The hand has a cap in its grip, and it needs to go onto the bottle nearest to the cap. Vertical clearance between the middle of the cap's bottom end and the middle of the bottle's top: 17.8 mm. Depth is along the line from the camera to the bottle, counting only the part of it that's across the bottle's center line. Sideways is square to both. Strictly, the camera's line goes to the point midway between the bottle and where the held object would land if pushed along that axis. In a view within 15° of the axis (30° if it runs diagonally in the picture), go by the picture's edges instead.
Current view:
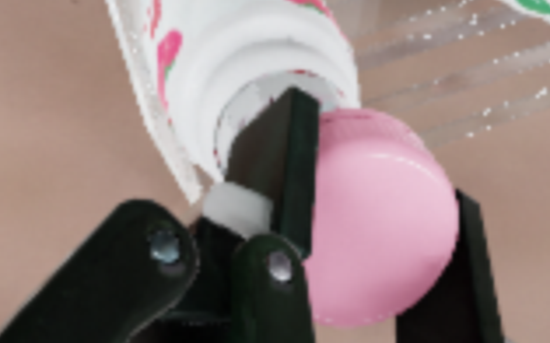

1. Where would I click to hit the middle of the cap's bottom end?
(342, 198)
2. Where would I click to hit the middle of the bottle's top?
(297, 161)
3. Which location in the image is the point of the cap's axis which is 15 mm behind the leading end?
(362, 237)
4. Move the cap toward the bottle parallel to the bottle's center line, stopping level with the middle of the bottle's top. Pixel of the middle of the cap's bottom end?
(323, 162)
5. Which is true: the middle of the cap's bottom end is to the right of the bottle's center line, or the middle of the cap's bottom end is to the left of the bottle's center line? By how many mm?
right, 5 mm
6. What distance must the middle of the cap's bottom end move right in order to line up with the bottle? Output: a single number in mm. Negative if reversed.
-5
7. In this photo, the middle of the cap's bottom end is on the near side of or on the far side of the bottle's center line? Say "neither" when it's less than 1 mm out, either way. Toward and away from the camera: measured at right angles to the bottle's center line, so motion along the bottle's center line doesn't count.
far side
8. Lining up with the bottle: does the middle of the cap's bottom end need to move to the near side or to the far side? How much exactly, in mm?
near side, 3 mm
